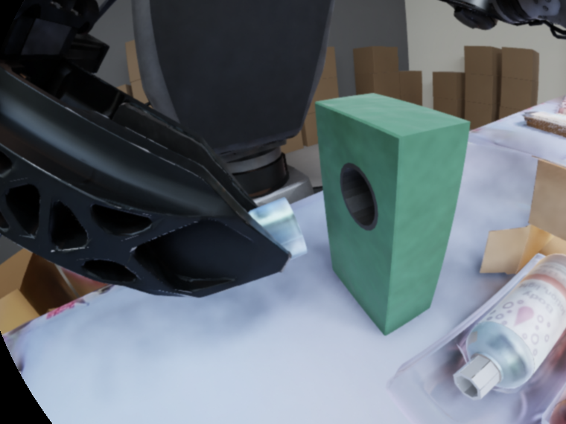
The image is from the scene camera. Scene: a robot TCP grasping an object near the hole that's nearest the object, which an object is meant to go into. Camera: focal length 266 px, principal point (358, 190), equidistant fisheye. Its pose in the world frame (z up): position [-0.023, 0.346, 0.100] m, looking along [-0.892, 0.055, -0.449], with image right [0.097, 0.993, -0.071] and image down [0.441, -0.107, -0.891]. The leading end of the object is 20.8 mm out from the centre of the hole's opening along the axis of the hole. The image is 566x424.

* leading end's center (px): (295, 224)
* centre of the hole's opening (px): (357, 197)
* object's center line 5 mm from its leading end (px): (279, 231)
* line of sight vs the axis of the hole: 64.6°
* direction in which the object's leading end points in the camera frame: [0.85, -0.34, 0.39]
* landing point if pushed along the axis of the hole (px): (357, 202)
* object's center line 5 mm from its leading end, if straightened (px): (279, 230)

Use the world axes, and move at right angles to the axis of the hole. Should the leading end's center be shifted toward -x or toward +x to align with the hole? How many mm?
0.1 mm -x

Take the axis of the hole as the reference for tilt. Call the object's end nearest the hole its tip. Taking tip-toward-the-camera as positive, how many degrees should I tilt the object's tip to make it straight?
-3.1 degrees

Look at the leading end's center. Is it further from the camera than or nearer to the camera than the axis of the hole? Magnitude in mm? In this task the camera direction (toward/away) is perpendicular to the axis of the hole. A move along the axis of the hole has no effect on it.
0.9 mm further

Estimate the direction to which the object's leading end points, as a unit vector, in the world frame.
[-0.42, 0.90, 0.07]

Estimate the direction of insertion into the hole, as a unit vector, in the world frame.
[-0.44, 0.90, 0.00]

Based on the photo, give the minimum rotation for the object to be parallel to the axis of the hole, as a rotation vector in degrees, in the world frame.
[-4, -2, 1]
